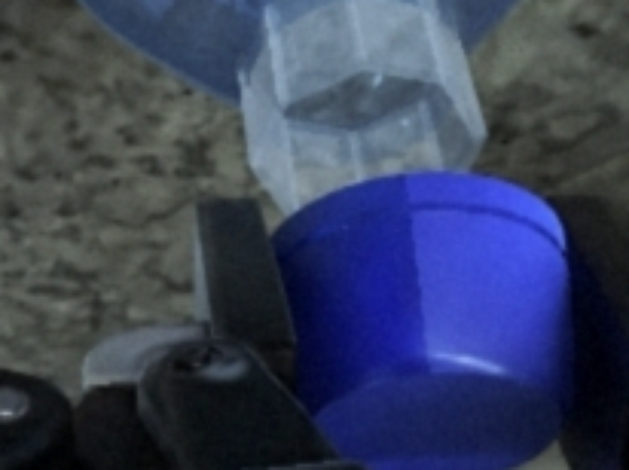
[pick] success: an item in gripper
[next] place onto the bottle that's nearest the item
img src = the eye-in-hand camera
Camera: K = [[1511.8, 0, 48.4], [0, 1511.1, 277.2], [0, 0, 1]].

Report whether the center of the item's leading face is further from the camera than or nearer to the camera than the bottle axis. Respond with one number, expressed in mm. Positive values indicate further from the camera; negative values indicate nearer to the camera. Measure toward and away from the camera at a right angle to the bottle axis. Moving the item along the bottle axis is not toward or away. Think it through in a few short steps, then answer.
Leading end at [407, 252], bottle at [367, 151]
Gap along the axis ≈ 14.0 mm
Pushed straight on, it lands at [389, 164]
Its miss has a component of 17.6 px further from the camera
Scale that way ≈ 6.51 px/mm
Offset = 17.6 / 6.51 = 2.7 mm
Final answer: 2.7
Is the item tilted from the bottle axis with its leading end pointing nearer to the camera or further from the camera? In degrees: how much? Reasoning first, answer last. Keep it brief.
If it were straight, the item would be seen about 47° from end-on
It's seen about 57° from end-on
Its rear end leans 57 - 47 = 10° further from the camera, so its leading end points nearer to the camera
Final answer: 10 degrees nearer
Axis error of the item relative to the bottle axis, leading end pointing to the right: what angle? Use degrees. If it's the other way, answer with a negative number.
4
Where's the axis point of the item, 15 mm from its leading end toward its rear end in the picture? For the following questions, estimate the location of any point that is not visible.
[423, 376]
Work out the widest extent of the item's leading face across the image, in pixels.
305
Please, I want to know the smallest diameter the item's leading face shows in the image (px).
161
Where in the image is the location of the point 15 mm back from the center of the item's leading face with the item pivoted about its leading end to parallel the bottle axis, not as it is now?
[430, 359]
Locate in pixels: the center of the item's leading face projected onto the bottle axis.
[384, 239]
